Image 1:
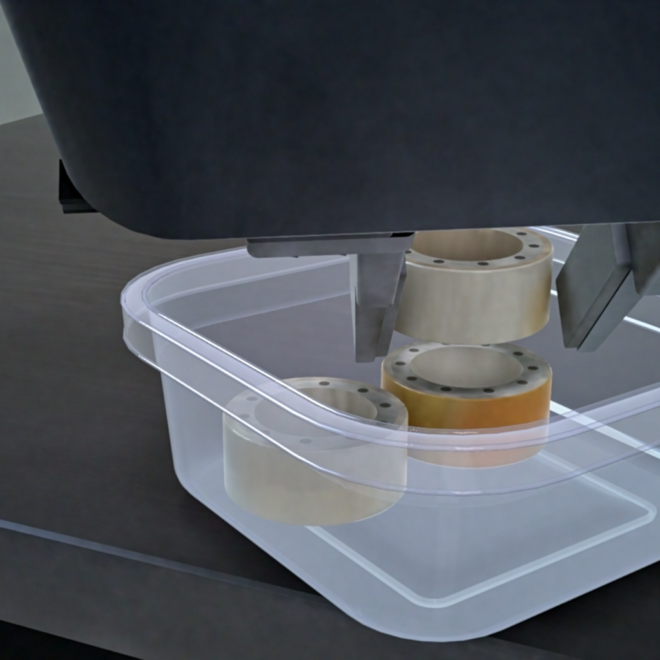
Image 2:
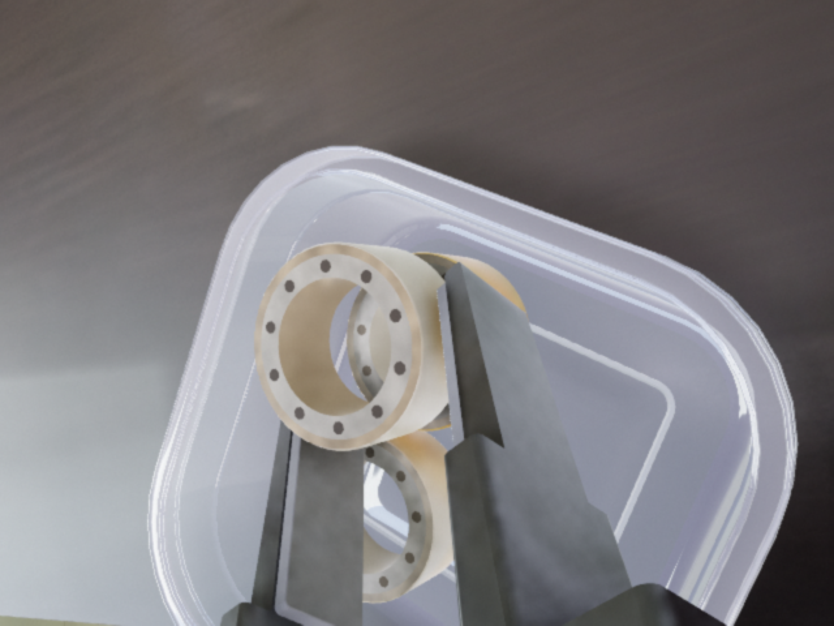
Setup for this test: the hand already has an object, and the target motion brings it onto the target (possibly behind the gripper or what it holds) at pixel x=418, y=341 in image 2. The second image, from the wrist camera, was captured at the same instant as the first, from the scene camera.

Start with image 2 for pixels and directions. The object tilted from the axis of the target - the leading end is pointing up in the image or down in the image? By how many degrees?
Up, 1°
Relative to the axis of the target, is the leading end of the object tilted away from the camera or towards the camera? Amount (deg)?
Away, 1°
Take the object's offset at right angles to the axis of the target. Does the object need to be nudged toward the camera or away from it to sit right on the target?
Toward it
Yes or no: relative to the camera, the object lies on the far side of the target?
Yes
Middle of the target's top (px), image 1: x=466, y=365
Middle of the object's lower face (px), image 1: x=462, y=314
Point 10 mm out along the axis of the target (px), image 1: x=467, y=326
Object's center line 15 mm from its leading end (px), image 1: x=464, y=254
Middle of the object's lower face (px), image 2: x=380, y=341
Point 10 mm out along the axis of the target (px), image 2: x=394, y=343
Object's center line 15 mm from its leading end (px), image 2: x=340, y=346
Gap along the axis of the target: 12.8 mm
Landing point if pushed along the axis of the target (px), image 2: x=411, y=340
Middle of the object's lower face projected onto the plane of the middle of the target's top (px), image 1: x=460, y=363
